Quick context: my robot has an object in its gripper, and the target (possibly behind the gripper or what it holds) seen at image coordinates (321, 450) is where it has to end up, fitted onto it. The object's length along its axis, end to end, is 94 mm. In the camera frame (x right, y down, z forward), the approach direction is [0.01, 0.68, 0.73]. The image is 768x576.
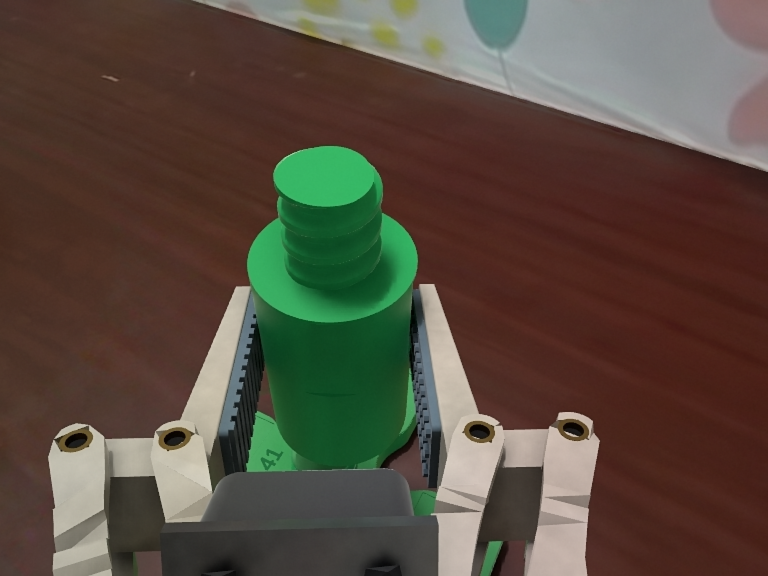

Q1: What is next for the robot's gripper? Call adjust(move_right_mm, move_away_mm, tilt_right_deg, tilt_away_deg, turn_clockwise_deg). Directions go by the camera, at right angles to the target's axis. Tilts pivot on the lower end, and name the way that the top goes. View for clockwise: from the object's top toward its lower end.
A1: adjust(-8.2, 0.4, -2, 0, 0)
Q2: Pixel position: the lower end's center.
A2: (340, 406)
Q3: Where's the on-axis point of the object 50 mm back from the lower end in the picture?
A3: (335, 303)
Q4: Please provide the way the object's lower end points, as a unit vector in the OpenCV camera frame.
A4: [-0.02, 0.68, 0.73]
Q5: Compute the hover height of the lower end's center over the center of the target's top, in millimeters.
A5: 26.4 mm
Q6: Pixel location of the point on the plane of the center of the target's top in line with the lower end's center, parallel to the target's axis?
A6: (345, 448)
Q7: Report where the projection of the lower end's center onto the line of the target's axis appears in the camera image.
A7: (315, 409)
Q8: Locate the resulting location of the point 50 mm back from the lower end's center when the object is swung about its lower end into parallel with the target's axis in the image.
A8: (330, 302)
